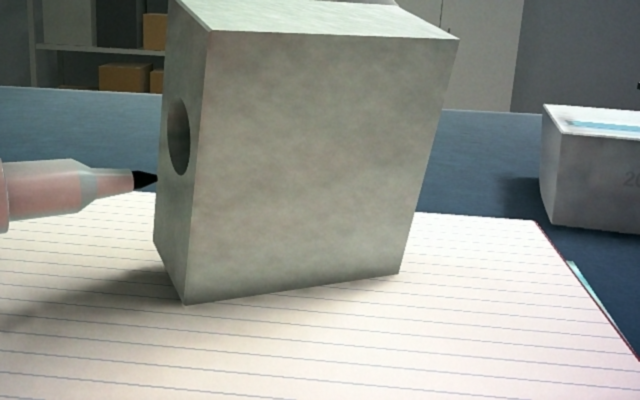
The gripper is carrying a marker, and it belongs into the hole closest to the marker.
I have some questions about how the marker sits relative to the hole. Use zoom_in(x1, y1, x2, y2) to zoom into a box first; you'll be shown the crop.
zoom_in(0, 30, 300, 330)
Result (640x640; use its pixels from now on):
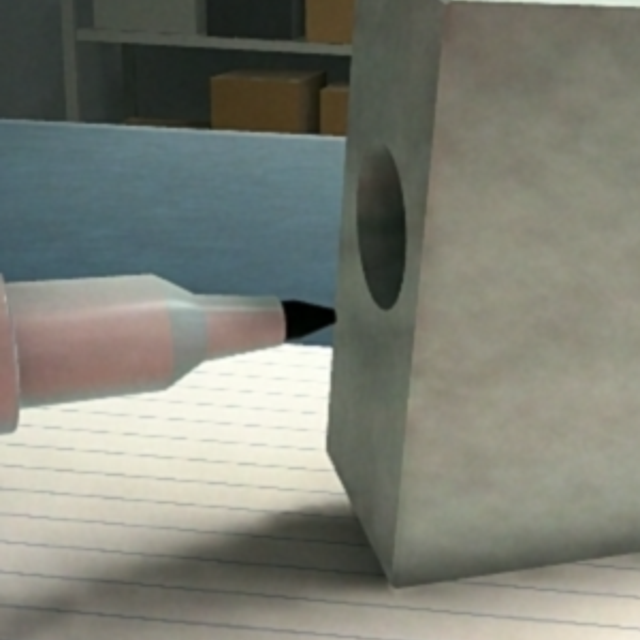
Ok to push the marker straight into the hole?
Not yet. Tilt the marker's tail end 3.9 degrees farther from the camera, pivoting on its leading end. Move the marker 9.4 mm up in the image and 2.3 mm farther from the camera. Then push it straight in.
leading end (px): [333, 316]
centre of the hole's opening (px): [380, 225]
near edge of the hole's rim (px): [405, 222]
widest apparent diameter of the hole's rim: 171 px
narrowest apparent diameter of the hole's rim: 49 px
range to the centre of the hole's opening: 16.5 cm
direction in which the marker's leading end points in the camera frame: [0.85, -0.11, 0.52]
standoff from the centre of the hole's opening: 6.3 mm
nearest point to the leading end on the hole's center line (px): [322, 227]
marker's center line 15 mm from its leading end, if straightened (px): [186, 325]
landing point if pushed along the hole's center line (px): [391, 312]
